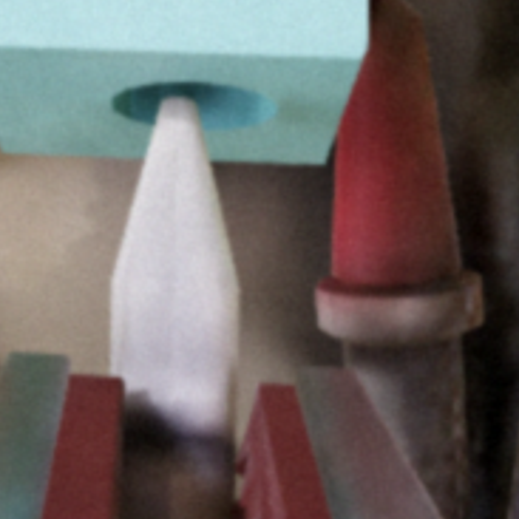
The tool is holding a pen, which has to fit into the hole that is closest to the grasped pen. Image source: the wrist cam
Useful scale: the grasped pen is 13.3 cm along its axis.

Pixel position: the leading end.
(179, 97)
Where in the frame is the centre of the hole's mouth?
(194, 107)
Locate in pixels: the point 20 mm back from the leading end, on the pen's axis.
(171, 450)
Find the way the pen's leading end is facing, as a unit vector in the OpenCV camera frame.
[0.02, -1.00, -0.06]
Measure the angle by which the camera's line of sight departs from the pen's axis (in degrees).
78°
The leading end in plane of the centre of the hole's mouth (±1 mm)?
yes
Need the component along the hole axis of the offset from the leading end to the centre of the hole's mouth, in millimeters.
0.4 mm
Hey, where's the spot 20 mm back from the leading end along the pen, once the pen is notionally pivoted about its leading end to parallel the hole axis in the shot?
(165, 449)
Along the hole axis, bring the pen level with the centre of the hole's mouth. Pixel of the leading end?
(179, 91)
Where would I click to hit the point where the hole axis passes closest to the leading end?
(193, 113)
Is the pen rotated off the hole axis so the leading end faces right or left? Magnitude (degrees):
left, 1°
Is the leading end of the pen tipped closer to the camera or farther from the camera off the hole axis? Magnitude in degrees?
closer, 6°
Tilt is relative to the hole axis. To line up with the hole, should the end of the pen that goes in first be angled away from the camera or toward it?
away
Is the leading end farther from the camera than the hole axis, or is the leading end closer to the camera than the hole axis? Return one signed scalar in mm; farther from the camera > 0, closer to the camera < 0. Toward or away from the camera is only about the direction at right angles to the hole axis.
-3.0
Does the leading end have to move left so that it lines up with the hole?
no
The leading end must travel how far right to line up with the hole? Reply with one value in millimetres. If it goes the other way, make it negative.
0.9
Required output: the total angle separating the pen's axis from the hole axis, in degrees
6°
